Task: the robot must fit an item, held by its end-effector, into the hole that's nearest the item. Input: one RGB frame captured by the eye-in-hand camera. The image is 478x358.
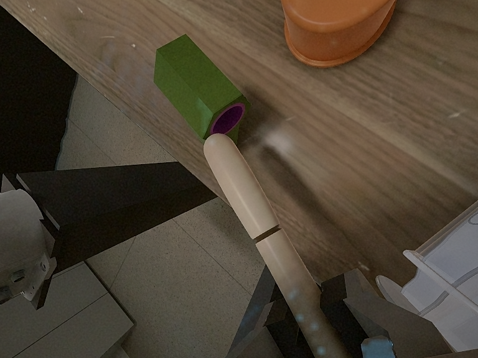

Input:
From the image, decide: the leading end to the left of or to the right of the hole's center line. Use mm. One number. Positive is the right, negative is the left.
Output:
-11.9

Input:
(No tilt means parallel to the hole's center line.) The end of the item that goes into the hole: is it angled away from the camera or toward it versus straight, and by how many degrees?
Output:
Away from the camera, 12°

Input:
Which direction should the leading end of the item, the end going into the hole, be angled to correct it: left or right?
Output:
left

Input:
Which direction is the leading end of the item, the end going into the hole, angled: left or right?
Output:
right
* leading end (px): (212, 137)
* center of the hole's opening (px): (228, 121)
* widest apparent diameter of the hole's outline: 39 px
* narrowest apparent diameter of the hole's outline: 16 px
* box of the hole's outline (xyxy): [212, 106, 242, 135]
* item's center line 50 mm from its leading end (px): (261, 222)
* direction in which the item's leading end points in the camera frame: [-0.47, -0.82, 0.33]
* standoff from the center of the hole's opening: 1.9 mm
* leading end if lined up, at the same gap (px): (230, 124)
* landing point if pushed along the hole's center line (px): (210, 135)
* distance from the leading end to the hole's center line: 12.1 mm
